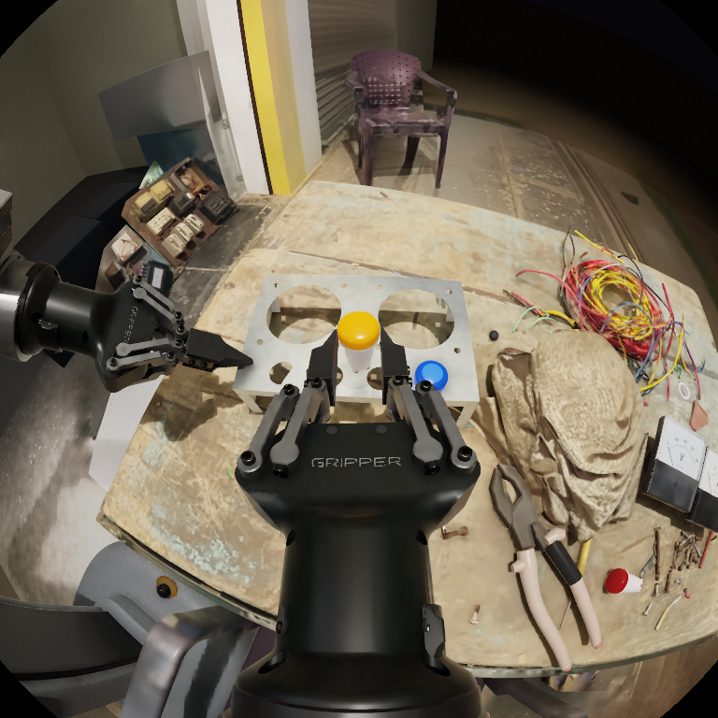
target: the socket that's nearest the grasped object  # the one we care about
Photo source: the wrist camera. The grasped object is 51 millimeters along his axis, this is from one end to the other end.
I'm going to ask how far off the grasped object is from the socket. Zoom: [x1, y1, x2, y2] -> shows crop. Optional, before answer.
[290, 300, 420, 430]
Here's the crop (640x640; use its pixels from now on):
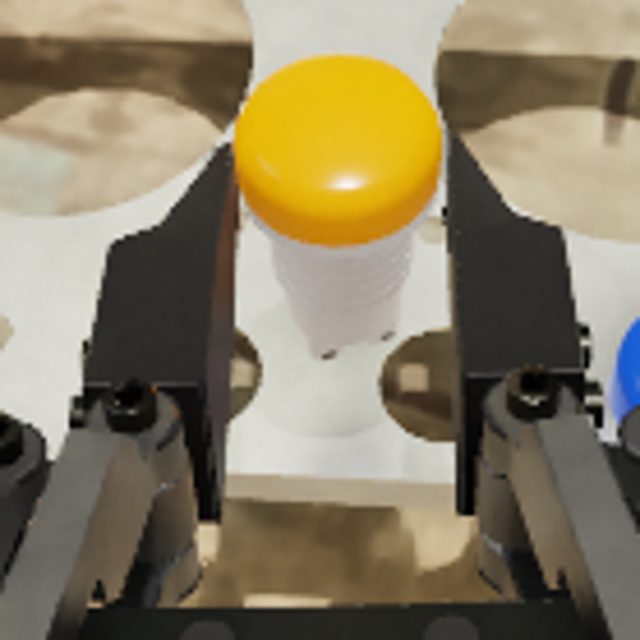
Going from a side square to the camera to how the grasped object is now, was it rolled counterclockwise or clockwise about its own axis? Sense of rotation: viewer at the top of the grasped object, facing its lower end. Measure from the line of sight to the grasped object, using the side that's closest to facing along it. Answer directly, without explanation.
Counterclockwise
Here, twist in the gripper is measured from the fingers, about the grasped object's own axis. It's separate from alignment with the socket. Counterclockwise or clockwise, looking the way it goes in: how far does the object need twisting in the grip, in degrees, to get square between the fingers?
clockwise, 20 degrees
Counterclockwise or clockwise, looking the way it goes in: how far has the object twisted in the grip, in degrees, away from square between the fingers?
counterclockwise, 20 degrees
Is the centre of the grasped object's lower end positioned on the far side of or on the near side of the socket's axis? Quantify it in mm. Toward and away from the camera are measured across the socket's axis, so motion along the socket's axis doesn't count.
Near side, 0.9 mm
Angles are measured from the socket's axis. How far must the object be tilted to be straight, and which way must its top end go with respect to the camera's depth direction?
2 degrees, top end toward the camera
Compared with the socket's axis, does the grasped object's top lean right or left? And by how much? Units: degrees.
Left, 1 deg
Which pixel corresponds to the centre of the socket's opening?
[444, 384]
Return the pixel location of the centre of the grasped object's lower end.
[344, 325]
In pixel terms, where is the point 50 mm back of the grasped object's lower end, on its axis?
[336, 118]
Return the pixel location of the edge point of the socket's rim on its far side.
[445, 327]
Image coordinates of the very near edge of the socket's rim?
[443, 443]
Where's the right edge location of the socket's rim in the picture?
[510, 386]
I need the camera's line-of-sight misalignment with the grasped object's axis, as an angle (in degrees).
32 deg
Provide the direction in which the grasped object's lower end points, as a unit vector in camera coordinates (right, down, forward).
[0.02, 0.55, 0.84]
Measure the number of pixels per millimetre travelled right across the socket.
6.1
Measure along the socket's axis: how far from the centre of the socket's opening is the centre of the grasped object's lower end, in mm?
19.7 mm
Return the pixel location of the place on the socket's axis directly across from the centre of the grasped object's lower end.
[450, 324]
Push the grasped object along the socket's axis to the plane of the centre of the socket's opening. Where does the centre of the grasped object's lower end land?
[346, 385]
